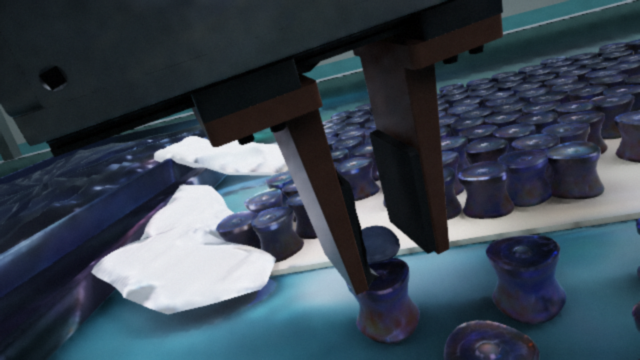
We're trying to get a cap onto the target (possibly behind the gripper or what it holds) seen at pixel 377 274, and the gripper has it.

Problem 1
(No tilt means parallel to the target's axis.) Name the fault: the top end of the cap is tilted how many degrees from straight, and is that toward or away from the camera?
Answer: 12.2 degrees toward the camera
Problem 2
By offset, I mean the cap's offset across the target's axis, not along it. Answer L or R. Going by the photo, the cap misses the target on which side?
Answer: R
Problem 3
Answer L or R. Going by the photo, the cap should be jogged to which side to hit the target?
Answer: L
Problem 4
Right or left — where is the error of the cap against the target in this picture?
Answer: Right
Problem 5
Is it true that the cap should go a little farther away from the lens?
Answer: No
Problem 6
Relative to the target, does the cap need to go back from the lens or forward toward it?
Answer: Forward toward the lens, 2.7 mm.
